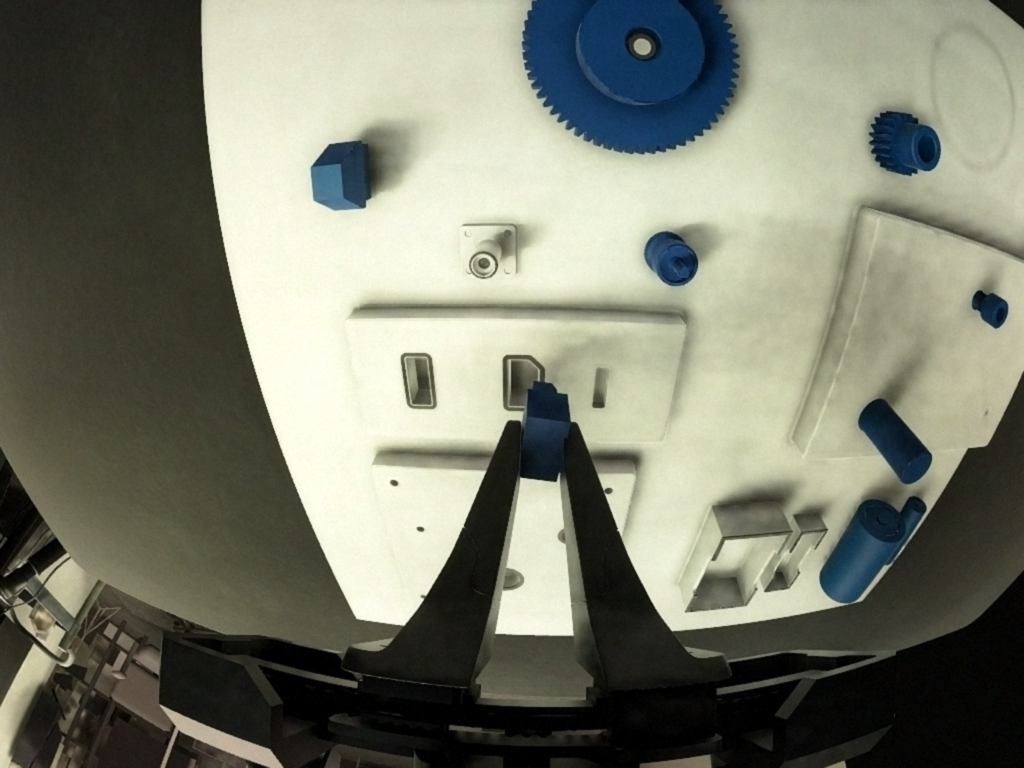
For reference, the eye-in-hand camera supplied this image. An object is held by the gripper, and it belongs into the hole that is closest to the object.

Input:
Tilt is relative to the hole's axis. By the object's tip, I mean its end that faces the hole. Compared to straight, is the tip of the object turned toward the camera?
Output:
No
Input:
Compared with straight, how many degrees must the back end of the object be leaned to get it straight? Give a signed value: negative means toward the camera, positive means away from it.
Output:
+4°
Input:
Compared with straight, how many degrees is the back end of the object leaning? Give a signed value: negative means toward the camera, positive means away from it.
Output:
-4°
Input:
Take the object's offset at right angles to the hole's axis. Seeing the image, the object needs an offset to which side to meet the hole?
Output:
The left
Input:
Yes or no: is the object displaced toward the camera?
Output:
No
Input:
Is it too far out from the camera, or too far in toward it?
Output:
Too far out from the camera, 1.4 mm.
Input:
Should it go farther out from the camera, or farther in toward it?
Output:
Farther in toward the camera, 1.4 mm.
